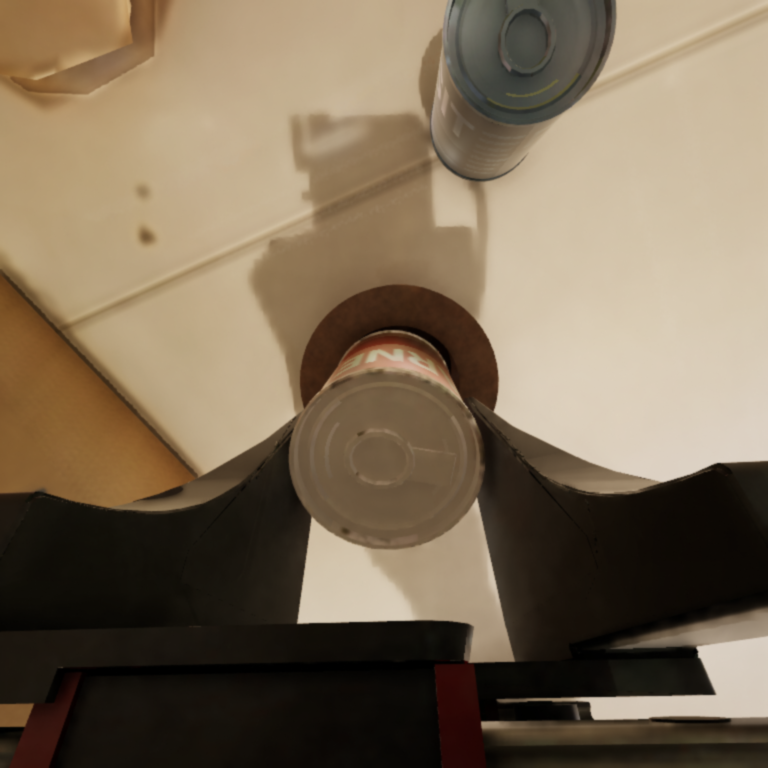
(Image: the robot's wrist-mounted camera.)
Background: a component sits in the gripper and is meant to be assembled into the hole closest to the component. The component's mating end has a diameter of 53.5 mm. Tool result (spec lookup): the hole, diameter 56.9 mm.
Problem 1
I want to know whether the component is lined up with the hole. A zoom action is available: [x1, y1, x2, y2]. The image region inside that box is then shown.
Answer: [250, 230, 530, 510]
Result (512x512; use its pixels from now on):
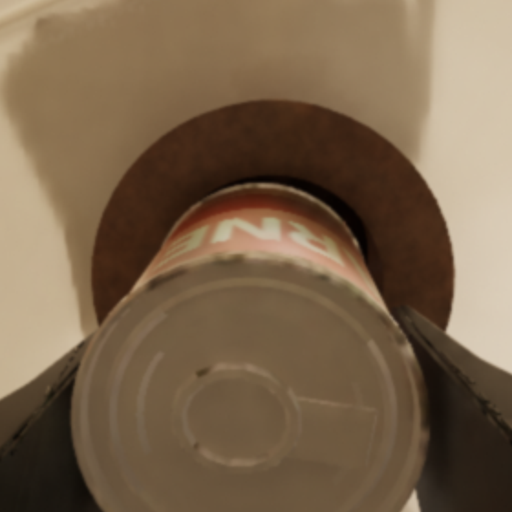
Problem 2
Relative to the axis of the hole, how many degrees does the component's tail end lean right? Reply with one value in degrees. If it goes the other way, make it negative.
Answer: 1
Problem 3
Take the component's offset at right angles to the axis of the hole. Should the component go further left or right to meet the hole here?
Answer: right
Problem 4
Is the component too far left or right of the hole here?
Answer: left
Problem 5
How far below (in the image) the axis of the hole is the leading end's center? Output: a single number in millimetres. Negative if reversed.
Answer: -0.1
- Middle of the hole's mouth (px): (270, 287)
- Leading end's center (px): (260, 289)
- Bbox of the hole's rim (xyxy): [159, 174, 383, 391]
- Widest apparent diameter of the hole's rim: 224 px
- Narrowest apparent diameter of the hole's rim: 215 px
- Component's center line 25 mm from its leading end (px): (258, 318)
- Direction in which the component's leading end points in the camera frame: [0.04, -0.25, 0.97]
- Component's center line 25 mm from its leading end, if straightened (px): (256, 317)
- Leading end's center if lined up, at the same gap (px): (270, 289)
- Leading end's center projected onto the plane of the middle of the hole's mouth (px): (260, 286)
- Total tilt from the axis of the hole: 1°
